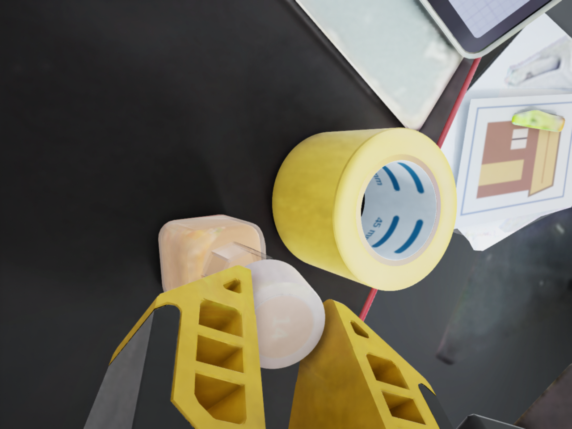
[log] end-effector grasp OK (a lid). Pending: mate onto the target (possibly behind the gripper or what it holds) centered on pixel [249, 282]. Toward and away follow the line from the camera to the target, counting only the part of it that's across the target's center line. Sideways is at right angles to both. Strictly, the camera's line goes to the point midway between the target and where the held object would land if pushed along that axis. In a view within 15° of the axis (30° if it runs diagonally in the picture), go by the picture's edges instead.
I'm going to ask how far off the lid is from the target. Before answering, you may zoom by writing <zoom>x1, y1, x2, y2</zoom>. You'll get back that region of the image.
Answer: <zoom>190, 230, 340, 380</zoom>
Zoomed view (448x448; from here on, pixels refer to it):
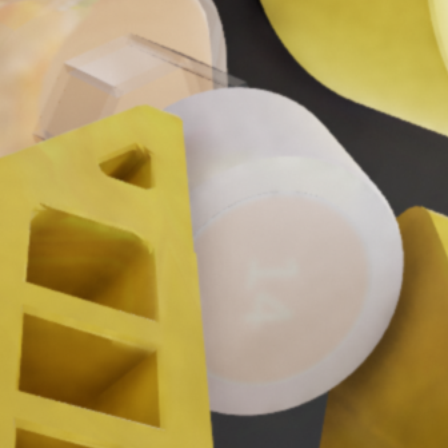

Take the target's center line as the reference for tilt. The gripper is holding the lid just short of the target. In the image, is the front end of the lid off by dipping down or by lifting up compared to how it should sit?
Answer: up

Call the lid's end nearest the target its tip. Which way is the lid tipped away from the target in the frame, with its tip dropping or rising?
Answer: rising

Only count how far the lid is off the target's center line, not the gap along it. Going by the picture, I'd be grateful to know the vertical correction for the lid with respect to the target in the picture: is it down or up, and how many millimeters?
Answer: Up, 2 mm

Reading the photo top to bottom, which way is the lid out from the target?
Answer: Toward the bottom

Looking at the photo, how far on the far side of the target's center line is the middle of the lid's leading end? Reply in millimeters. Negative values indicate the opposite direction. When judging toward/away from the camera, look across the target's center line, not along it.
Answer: 5

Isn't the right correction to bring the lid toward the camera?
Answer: Yes

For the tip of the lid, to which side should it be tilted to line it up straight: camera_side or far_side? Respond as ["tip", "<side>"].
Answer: ["tip", "camera_side"]

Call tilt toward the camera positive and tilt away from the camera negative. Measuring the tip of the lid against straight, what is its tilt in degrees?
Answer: -6.2°

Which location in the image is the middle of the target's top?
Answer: (176, 157)

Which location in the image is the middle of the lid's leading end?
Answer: (223, 209)

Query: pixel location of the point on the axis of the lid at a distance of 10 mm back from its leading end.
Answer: (248, 251)

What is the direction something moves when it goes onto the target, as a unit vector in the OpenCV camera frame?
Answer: [-0.50, -0.11, 0.86]

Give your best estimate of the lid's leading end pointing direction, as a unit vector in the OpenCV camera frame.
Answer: [-0.30, -0.26, 0.92]

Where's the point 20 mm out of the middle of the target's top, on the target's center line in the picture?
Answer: (264, 204)

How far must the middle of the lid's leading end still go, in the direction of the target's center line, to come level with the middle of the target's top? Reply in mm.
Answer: 7 mm

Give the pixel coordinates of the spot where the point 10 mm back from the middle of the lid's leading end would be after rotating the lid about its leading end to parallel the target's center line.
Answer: (268, 235)

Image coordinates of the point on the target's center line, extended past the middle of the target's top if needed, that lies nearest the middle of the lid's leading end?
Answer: (203, 171)

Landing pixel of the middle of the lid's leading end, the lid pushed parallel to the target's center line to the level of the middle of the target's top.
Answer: (196, 193)

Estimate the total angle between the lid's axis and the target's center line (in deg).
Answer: 15.1°

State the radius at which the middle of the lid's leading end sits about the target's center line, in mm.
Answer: 5 mm
